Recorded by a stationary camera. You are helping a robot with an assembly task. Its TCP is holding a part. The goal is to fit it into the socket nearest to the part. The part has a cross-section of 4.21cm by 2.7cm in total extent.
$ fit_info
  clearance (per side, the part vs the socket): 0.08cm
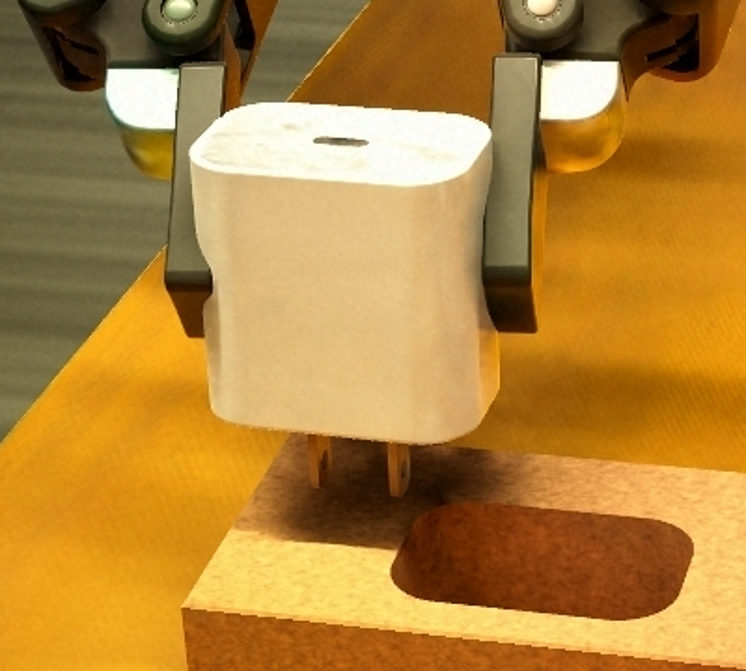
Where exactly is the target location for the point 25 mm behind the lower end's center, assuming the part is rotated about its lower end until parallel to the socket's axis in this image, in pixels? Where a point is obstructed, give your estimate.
[350, 344]
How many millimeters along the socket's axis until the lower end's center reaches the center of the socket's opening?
3.4 mm
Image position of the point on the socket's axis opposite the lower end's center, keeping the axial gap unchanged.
[541, 539]
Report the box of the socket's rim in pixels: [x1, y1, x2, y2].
[390, 502, 694, 620]
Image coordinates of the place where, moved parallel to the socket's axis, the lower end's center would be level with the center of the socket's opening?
[362, 506]
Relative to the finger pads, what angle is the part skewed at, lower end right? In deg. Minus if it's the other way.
-1
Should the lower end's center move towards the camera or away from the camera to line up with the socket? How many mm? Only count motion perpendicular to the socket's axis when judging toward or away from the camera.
18.0 mm towards
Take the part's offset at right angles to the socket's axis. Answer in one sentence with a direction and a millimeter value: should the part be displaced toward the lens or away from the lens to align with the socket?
It should be displaced 18.0 mm toward the lens.
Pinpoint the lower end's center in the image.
[361, 487]
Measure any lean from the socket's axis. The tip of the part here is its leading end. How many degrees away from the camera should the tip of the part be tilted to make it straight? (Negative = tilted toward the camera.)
2°
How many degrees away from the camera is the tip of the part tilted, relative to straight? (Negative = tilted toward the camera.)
-2°
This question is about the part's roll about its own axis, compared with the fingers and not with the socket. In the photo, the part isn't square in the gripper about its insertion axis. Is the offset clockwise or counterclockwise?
Clockwise
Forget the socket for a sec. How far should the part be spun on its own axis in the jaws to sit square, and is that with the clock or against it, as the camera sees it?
10 degrees against the clock
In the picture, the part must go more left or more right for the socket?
More right
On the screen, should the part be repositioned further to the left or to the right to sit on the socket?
It should be repositioned further to the right.
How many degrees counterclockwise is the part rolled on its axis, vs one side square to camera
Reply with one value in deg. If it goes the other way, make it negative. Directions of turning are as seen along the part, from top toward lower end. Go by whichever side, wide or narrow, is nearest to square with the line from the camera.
-19
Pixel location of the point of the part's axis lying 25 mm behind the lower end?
[352, 342]
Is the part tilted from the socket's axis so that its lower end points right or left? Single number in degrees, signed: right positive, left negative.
-1
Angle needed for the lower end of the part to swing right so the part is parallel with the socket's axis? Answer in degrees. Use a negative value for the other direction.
1
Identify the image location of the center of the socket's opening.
[542, 559]
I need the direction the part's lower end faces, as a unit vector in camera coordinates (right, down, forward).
[0.04, 0.90, 0.44]
